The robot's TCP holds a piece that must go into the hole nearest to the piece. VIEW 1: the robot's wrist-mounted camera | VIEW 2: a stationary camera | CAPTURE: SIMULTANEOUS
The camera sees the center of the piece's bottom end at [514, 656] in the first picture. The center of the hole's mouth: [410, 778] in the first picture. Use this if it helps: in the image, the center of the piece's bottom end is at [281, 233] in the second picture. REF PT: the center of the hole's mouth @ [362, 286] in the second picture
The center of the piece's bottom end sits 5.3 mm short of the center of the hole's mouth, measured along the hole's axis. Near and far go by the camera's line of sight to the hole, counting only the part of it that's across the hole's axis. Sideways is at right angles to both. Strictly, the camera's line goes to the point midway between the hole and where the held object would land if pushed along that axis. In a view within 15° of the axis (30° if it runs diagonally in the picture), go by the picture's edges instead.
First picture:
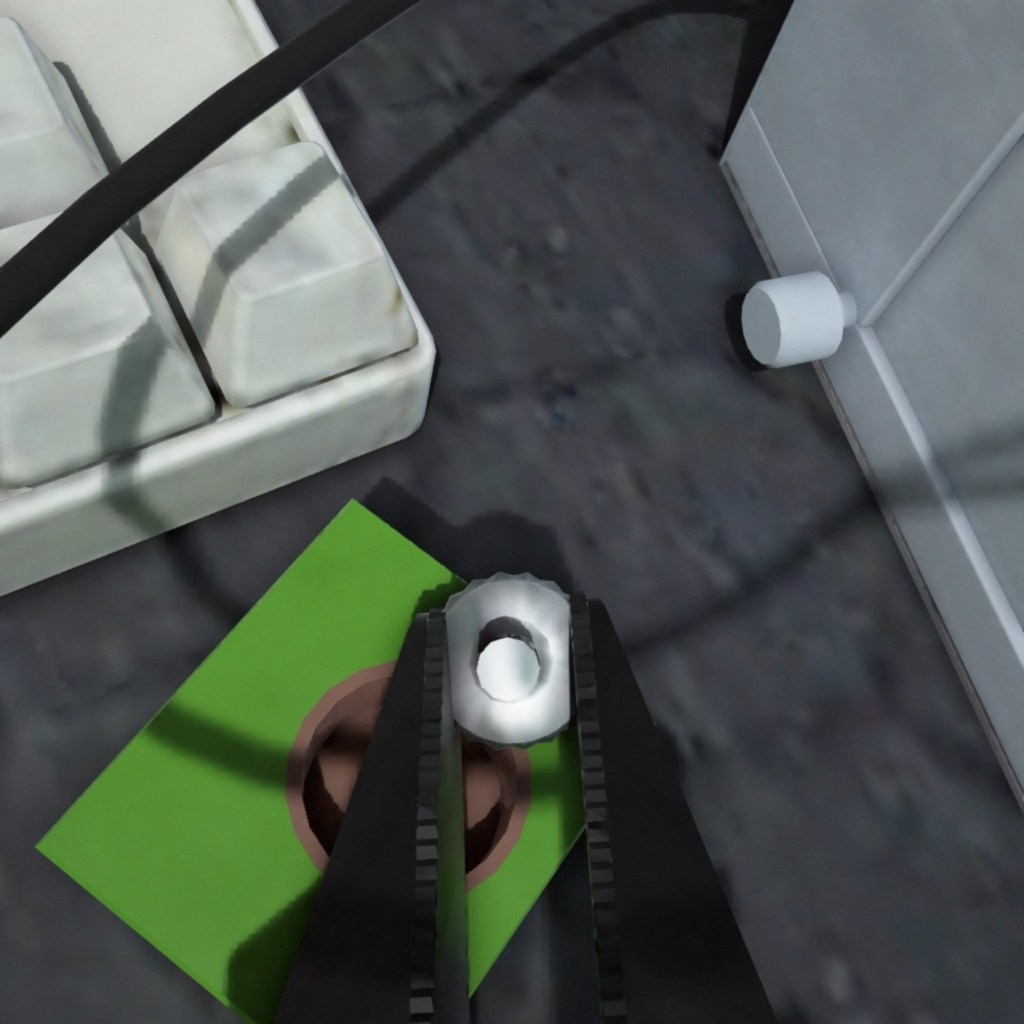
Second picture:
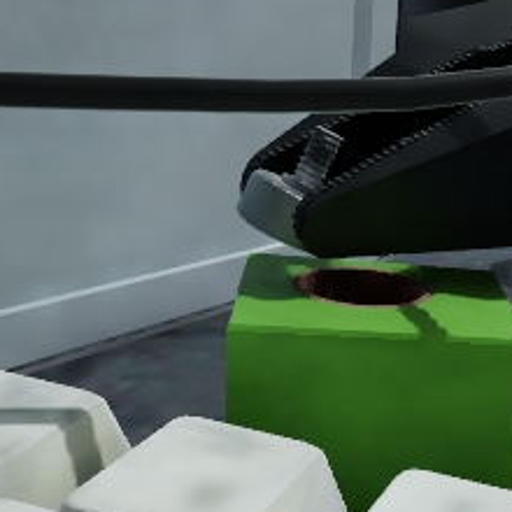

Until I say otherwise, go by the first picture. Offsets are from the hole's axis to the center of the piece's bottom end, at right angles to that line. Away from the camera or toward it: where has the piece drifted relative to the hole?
Away from it

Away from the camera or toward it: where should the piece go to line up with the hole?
Toward it

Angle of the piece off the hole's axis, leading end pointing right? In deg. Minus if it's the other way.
1

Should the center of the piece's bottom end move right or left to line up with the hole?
Left

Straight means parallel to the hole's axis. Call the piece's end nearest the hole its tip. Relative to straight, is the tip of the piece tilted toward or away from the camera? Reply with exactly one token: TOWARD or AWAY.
AWAY

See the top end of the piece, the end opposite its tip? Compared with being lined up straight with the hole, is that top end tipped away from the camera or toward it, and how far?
Toward the camera, 23 degrees.

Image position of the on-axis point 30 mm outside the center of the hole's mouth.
[462, 641]

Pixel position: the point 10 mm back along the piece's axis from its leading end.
[509, 666]

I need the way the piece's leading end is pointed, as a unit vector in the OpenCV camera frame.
[0.03, 0.07, 1.00]

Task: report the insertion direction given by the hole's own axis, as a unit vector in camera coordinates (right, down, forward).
[-0.15, 0.41, 0.90]

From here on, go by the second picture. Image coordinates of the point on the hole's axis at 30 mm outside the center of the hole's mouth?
[378, 16]

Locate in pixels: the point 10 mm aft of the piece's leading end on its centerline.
[318, 154]

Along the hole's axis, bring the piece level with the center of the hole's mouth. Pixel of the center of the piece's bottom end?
[279, 278]

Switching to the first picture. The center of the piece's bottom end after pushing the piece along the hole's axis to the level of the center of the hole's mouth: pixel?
[502, 678]
